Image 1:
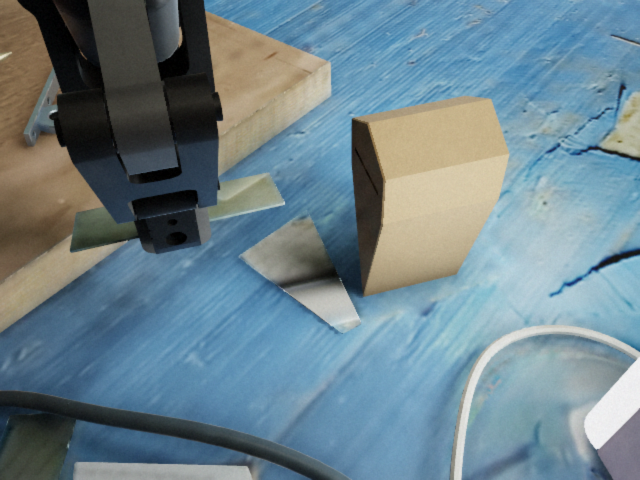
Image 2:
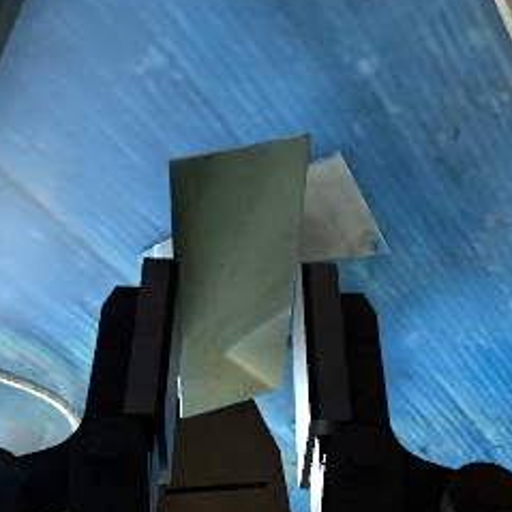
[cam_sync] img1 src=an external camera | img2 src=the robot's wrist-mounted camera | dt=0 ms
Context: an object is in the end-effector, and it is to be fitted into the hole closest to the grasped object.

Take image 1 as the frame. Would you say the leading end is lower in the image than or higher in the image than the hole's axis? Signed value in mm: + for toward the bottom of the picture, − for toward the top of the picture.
-0.4
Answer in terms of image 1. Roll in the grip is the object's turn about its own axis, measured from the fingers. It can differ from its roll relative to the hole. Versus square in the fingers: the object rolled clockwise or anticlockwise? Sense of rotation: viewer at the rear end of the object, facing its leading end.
Anticlockwise
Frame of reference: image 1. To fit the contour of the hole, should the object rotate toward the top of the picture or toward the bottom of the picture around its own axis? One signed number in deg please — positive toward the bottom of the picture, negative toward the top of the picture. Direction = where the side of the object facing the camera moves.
+14
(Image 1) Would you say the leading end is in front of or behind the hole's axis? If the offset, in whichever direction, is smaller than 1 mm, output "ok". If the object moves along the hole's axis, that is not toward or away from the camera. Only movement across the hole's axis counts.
Behind
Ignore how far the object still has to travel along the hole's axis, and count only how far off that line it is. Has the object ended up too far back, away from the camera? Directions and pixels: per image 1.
Yes
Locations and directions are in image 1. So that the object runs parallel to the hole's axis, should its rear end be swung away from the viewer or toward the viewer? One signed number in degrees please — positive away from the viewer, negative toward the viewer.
0
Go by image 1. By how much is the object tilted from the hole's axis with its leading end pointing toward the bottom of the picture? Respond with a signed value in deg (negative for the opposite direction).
0
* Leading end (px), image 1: (277, 187)
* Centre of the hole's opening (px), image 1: (366, 170)
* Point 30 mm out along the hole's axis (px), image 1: (283, 187)
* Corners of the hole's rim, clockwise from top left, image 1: (355, 146), (378, 192), (377, 195), (355, 150)
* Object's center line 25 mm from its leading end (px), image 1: (207, 202)
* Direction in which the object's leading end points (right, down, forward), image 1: [0.96, -0.22, 0.16]
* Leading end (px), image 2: (231, 404)
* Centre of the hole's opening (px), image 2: (216, 488)
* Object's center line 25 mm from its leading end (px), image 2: (234, 329)
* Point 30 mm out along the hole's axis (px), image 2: (219, 416)
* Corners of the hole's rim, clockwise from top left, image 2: (165, 488), (267, 481), (267, 487), (166, 494)
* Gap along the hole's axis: 31.5 mm
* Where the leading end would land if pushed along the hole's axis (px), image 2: (227, 480)
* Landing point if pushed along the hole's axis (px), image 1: (363, 169)
